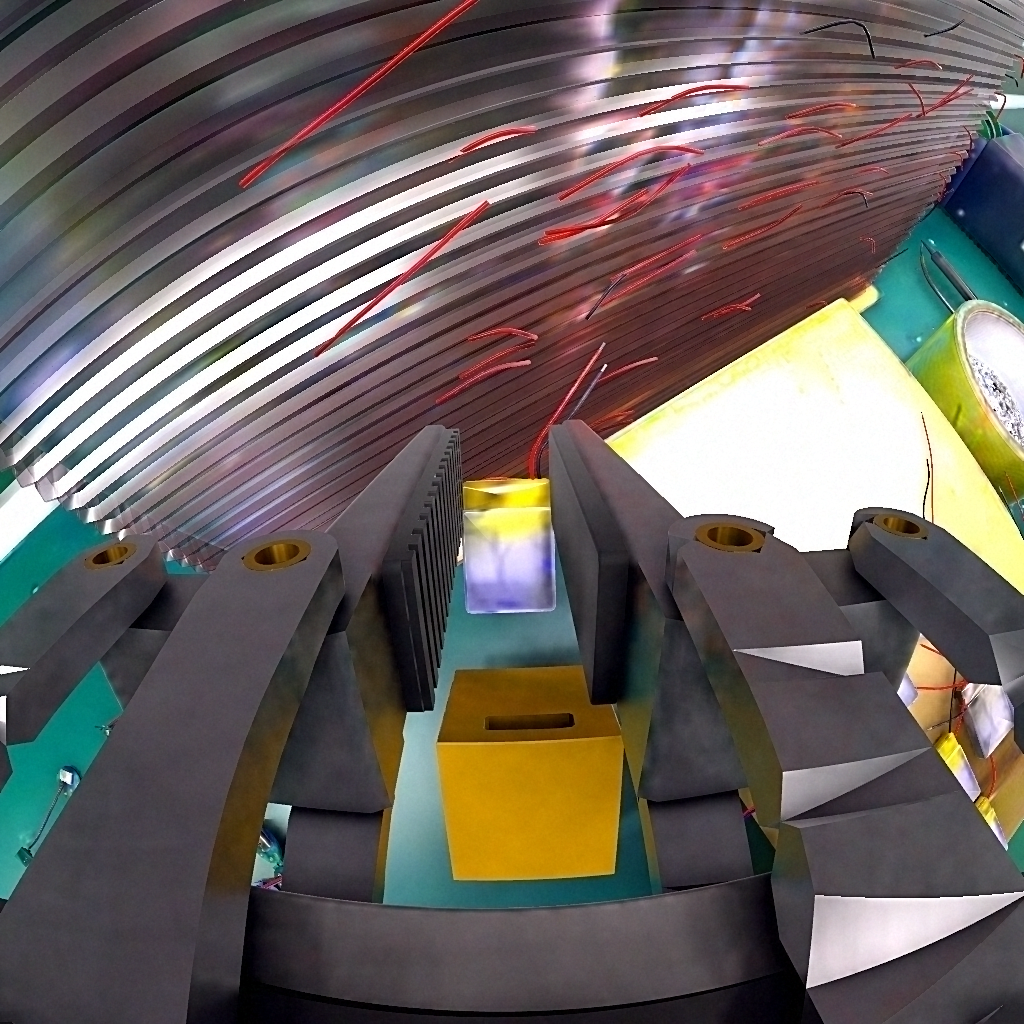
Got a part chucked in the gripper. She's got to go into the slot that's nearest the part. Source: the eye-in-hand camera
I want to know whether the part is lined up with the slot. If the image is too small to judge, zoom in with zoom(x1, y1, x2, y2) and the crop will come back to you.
zoom(280, 280, 810, 810)
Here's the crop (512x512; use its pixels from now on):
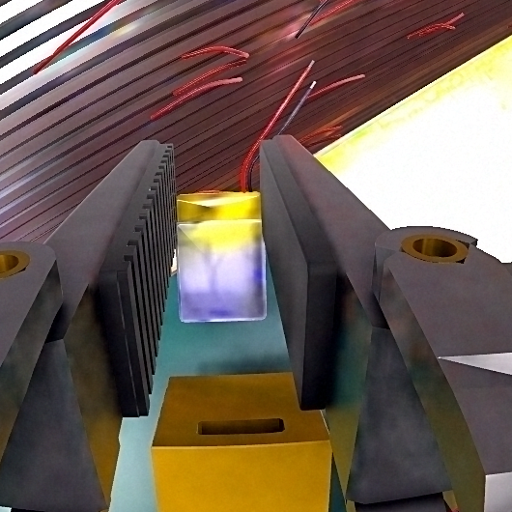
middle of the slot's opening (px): (240, 427)
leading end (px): (223, 318)
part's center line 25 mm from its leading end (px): (218, 211)
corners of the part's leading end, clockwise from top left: (181, 316), (265, 313), (266, 320), (179, 323)
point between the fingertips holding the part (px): (217, 187)
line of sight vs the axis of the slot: 60 deg
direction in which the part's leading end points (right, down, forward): [0.04, 0.99, 0.11]
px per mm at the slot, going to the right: 4.1
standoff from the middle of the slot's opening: 28.1 mm
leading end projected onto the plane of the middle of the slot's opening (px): (227, 424)
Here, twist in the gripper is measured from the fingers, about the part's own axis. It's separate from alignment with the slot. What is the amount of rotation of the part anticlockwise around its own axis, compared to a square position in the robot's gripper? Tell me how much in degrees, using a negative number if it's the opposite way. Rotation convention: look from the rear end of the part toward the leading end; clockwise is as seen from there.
-2
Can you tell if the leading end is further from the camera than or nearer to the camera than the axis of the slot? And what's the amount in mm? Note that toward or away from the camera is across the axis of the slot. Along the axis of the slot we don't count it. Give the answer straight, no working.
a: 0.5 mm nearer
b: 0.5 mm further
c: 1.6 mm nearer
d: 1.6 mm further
d
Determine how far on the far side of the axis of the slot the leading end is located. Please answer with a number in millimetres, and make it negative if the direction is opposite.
1.6
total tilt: 0 deg
